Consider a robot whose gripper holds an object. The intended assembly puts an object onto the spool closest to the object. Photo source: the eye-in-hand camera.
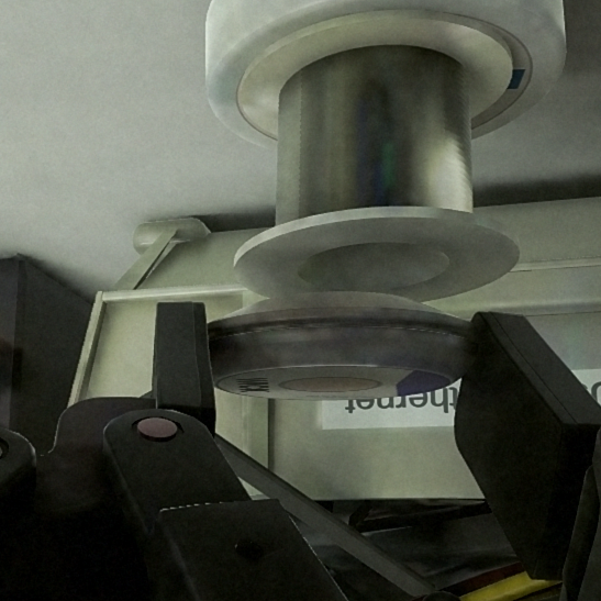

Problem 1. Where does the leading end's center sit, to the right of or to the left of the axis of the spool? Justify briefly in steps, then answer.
Leading end at [331, 311], spool at [373, 269]
Gap along the axis ≈ 7.7 mm
Pushed straight on, it lands at [331, 263]
Its miss has a component of 41.5 px to the left
Scale that way ≈ 6.58 px/mm
Offset = 41.5 / 6.58 = 6.3 mm
Answer: left

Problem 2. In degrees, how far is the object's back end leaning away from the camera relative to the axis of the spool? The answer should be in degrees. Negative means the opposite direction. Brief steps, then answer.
If it were straight, the object would be seen about 74° from end-on
It's seen about 78° from end-on
Its back end leans 78 - 74 = 4° further from the camera, so its leading end points nearer to the camera
Answer: 4

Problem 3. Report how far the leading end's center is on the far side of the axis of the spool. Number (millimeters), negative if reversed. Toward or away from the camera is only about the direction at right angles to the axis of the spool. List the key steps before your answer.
Leading end at [331, 311], spool at [373, 269]
Gap along the axis ≈ 7.7 mm
Pushed straight on, it lands at [331, 263]
Its miss has a component of 6.7 px nearer to the camera
Scale that way ≈ 2.07 px/mm
Offset = 6.7 / 2.07 = 3.2 mm
Answer: -3.2
